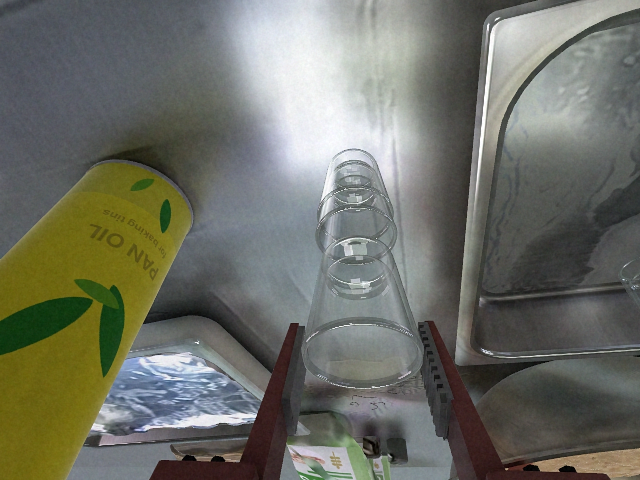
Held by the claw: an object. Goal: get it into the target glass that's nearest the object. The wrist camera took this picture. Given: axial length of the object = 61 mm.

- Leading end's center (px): [356, 261]
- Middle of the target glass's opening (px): [355, 238]
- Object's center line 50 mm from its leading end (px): [361, 338]
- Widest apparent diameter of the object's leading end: 72 px
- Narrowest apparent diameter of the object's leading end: 52 px
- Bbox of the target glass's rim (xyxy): [318, 209, 394, 264]
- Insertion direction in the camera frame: [0.05, -0.69, 0.72]
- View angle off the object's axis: 43 degrees
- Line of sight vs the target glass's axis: 44 degrees
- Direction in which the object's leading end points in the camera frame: [0.05, -0.64, 0.77]
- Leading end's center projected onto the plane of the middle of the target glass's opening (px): [355, 229]
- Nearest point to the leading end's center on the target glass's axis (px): [357, 270]
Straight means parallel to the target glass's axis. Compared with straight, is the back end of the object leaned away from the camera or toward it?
Toward the camera
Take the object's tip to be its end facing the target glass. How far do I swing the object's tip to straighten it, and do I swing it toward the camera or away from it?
5°, toward the camera
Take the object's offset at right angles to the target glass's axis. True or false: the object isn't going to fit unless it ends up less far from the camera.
False
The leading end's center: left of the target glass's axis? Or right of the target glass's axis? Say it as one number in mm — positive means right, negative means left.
0
